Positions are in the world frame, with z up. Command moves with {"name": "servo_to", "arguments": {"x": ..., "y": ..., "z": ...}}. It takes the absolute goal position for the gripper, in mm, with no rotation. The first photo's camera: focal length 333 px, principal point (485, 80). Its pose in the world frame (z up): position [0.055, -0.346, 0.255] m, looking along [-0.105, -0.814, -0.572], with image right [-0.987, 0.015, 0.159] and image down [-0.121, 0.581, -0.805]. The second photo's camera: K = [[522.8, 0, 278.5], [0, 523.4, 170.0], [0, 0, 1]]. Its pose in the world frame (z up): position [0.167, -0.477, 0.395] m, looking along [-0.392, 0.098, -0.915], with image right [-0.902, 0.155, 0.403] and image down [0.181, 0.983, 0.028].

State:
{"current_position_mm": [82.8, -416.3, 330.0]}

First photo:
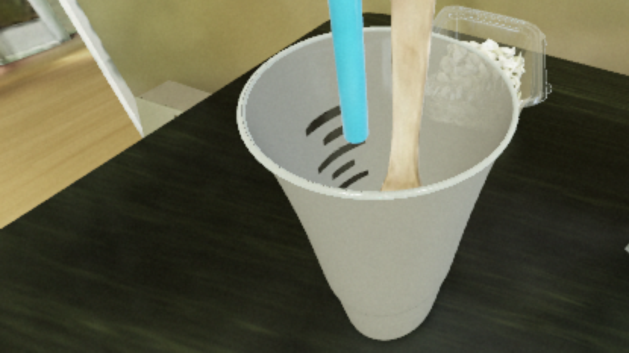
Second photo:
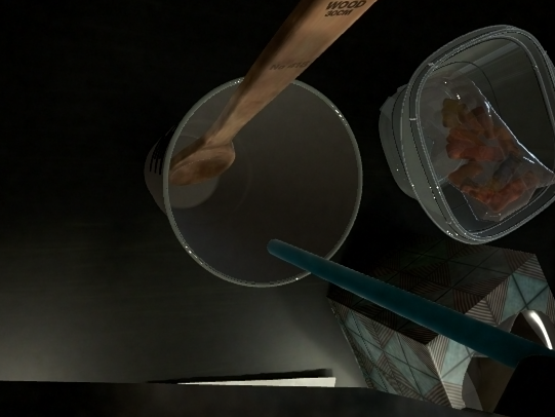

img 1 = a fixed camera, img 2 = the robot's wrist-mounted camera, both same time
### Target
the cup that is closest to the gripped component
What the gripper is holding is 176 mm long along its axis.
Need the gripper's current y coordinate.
-416.3
